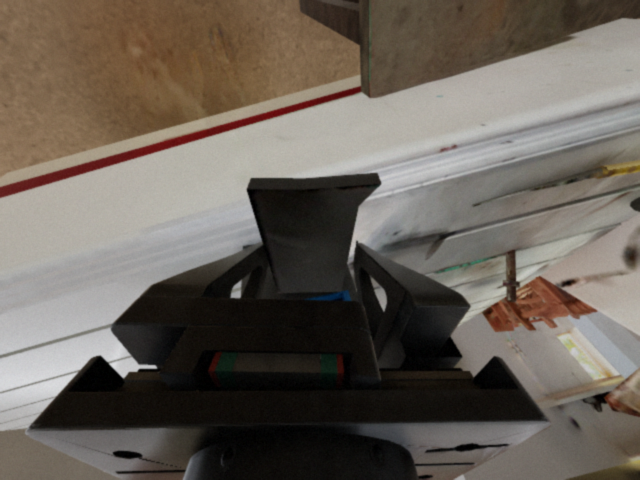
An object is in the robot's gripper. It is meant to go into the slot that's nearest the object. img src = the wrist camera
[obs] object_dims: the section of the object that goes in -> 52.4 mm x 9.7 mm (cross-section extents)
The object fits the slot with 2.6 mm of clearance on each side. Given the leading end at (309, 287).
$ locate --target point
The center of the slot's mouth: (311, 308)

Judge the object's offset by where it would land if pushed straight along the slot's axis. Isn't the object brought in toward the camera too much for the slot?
No

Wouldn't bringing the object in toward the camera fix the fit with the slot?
Yes

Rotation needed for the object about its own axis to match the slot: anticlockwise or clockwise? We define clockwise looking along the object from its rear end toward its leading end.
anticlockwise

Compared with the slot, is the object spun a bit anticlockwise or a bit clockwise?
clockwise

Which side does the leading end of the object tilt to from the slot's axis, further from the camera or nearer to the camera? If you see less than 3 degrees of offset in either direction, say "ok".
nearer
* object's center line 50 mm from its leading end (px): (304, 248)
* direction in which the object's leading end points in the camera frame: [0.03, 0.67, 0.74]
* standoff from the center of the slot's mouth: 8 mm
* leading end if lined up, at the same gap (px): (310, 304)
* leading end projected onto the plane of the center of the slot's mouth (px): (310, 291)
